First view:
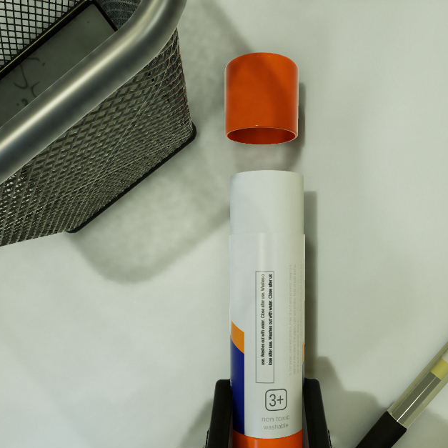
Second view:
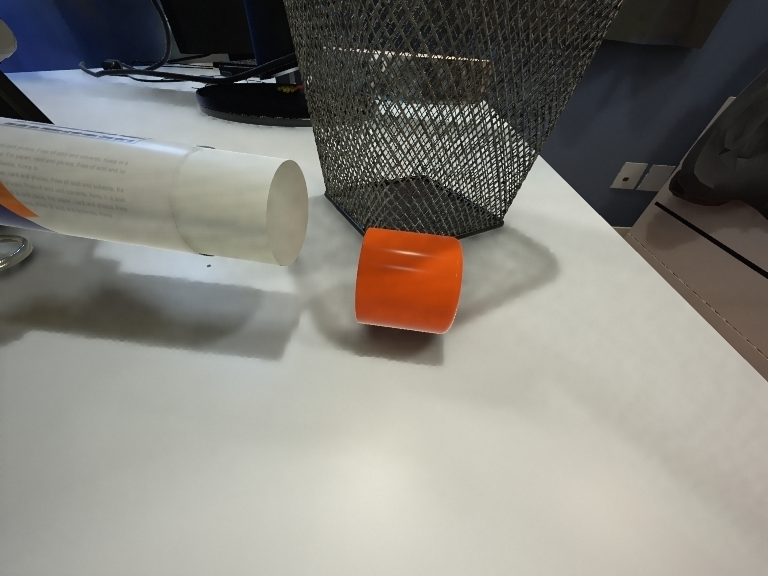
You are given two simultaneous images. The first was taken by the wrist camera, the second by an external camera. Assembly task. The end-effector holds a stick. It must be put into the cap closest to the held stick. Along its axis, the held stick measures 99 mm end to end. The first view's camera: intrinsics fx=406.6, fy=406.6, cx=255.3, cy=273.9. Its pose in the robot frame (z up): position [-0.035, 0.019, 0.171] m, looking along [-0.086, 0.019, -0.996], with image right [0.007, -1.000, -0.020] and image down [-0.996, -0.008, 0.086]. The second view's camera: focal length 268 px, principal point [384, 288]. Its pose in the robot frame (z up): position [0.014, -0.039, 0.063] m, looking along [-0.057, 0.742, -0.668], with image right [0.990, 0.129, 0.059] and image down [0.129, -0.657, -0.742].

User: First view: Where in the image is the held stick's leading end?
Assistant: [266, 177]

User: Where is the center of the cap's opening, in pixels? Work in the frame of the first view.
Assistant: [261, 136]

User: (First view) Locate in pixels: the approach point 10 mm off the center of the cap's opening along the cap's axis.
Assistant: [261, 163]

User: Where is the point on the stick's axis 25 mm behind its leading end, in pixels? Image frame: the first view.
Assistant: [266, 252]

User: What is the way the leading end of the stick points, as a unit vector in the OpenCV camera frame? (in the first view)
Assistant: [0.00, -1.00, -0.05]

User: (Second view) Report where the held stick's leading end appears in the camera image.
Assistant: [291, 215]

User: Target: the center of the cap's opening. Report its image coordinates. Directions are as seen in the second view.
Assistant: [364, 275]

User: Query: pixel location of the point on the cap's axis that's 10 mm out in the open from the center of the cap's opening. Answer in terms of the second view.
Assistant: [330, 271]

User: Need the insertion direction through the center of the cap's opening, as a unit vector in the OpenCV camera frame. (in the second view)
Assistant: [0.99, 0.13, -0.06]

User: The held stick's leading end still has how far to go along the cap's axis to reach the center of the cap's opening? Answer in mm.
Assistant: 17.8 mm

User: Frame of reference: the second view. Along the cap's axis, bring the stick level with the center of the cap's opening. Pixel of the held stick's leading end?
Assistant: [363, 223]

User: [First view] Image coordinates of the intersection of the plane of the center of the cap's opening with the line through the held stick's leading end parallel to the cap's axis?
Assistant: [267, 123]

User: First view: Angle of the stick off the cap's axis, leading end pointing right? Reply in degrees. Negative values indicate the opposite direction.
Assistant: 0

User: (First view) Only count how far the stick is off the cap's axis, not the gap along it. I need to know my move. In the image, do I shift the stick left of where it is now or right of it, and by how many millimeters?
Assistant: Left of it, 2.1 mm

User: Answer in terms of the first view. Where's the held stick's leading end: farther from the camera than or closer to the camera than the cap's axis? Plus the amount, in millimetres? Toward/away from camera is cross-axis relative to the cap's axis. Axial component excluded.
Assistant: 17.7 mm closer

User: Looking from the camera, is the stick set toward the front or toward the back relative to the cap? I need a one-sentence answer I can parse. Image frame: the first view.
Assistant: It is set toward the front.

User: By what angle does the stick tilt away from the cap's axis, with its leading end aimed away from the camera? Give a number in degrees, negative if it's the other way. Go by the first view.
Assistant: +2

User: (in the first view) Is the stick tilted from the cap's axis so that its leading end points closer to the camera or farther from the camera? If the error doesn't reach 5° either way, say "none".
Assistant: none

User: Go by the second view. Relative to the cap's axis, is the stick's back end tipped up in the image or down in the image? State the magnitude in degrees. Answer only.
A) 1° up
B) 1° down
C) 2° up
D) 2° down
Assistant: C

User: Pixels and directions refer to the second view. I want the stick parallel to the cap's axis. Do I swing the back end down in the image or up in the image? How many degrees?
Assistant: 2° down
